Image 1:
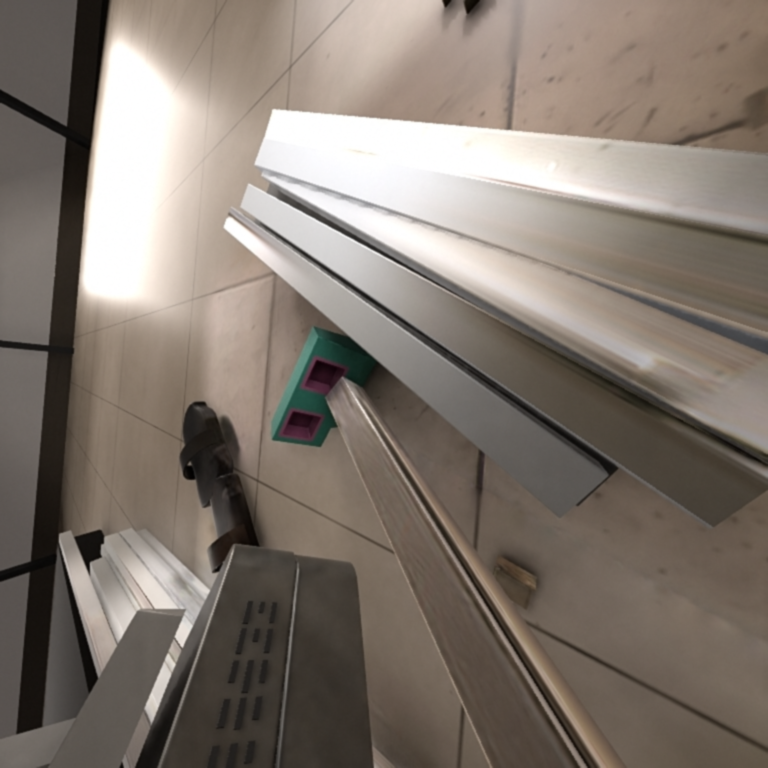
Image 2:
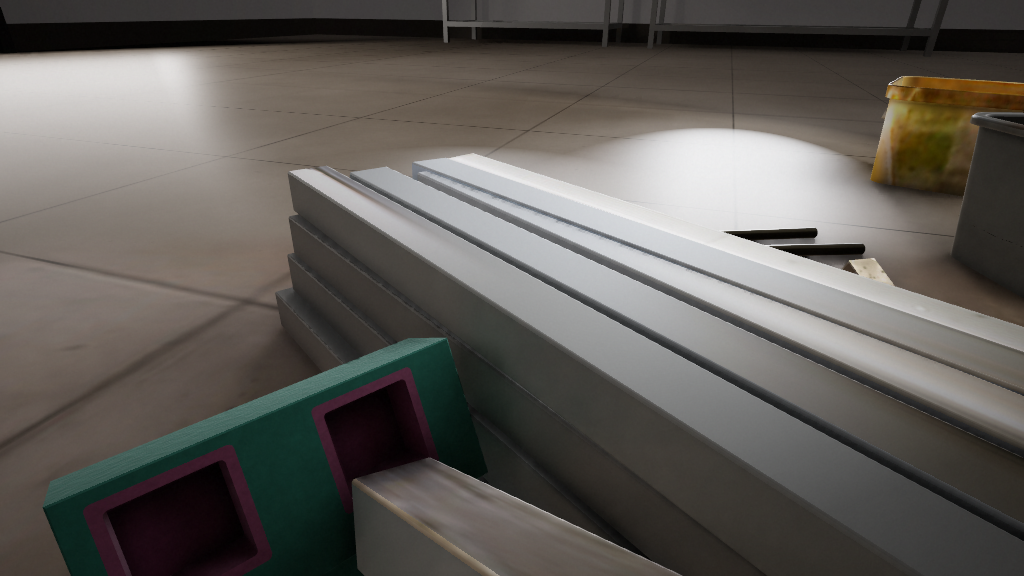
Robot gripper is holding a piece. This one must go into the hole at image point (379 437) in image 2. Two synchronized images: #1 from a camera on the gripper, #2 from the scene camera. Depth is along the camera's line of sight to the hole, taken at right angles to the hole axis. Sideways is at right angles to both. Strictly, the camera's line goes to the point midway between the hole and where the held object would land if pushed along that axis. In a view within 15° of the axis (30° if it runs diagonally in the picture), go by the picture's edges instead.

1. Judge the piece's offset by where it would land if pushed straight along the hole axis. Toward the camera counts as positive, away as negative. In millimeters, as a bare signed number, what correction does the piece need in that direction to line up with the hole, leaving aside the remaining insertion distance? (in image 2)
10

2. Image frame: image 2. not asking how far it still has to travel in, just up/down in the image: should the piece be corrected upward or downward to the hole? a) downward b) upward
b

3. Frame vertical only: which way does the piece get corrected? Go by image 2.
Toward the top

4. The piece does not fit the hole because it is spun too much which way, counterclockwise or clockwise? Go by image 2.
clockwise

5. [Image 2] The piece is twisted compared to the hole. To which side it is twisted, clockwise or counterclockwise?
Clockwise

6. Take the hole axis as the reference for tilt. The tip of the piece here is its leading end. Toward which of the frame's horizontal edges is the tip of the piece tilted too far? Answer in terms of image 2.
Toward the top edge

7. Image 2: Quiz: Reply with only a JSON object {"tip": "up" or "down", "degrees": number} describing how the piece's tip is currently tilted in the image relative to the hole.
{"tip": "up", "degrees": 3}

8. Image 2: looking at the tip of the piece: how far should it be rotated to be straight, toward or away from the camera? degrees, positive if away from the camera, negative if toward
+2°

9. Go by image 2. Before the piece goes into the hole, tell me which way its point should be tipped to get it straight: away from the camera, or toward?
Away

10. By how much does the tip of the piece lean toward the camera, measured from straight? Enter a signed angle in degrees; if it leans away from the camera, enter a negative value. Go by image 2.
2°
